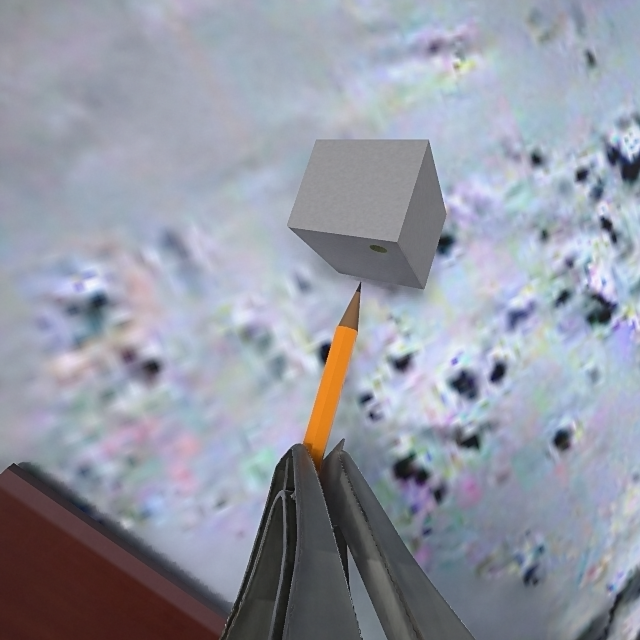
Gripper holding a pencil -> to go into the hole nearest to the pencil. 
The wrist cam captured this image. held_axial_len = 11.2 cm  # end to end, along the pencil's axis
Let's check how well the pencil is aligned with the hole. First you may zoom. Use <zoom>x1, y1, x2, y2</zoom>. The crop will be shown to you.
<zoom>280, 230, 420, 370</zoom>
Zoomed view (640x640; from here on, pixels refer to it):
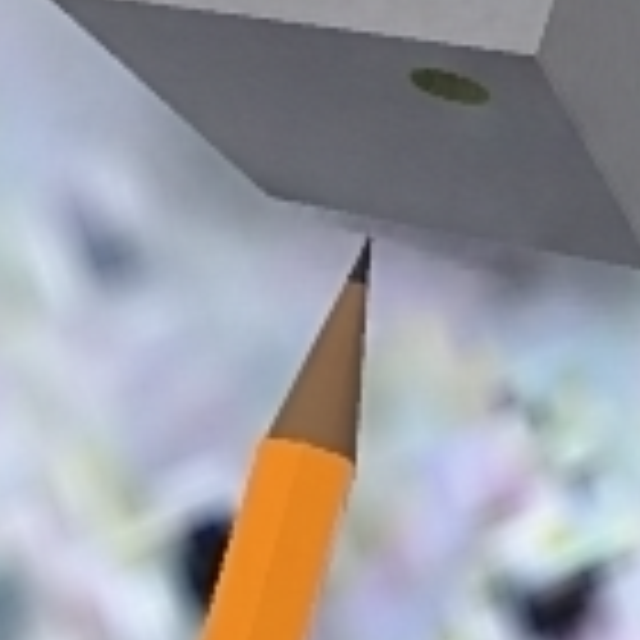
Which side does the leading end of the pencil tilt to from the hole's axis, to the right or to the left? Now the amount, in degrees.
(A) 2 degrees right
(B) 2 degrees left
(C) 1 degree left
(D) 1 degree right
B
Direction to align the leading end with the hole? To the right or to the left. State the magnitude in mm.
Right, 2.2 mm
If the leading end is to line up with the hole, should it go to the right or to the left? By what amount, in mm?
Right, 2.2 mm
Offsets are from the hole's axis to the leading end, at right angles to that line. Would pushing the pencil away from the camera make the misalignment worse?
Yes
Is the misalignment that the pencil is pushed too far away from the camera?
Yes
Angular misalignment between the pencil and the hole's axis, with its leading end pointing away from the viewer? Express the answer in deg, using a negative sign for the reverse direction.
5
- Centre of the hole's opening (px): (449, 86)
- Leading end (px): (370, 235)
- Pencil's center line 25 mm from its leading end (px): (278, 562)
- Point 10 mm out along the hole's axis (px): (407, 219)
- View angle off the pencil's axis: 72 degrees
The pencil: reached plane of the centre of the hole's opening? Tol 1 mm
No
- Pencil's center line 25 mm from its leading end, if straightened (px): (267, 561)
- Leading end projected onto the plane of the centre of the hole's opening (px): (413, 98)
